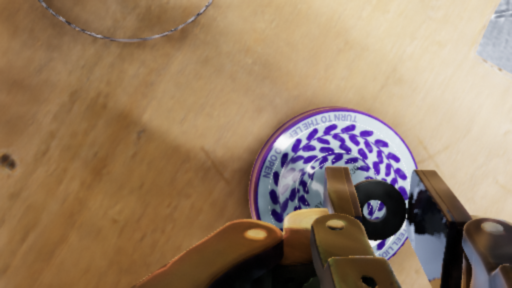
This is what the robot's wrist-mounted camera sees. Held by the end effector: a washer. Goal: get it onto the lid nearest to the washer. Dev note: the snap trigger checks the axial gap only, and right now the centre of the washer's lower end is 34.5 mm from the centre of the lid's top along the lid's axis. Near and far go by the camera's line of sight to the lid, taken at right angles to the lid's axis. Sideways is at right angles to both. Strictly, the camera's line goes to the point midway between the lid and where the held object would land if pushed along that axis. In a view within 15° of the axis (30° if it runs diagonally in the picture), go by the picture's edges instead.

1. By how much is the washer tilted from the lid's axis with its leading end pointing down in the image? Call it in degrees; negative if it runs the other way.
-11
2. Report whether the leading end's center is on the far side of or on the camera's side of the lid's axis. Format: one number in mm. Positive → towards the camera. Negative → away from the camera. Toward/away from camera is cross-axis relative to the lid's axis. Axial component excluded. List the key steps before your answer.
Leading end at (373, 208), lid at (338, 194)
Gap along the axis ≈ 34.5 mm
Pushed straight on, it lands at (340, 193)
Its miss has a component of 1.5 px away from the camera
Scale that way ≈ 2.54 px/mm
Offset = 1.5 / 2.54 = 0.6 mm
=> -0.6
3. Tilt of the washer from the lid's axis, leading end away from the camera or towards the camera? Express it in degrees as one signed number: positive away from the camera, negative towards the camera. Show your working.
Leading end at (373, 208)
10 mm back along its center line: (379, 218)
If it were straight, that would be at (385, 214)
The difference has a component of 3.9 px towards the camera
At about 3.19 px/mm, that's 3.9 / 3.19 = 1.2 mm
Its rear end leans asin(1.2 / 10) = 7° that way, so its leading end points away from the camera
=> 7
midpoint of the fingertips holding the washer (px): (375, 197)
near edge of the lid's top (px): (278, 165)
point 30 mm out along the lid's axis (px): (366, 207)
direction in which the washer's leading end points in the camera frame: [0.05, -0.17, 0.98]
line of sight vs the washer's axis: 19°
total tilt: 13°
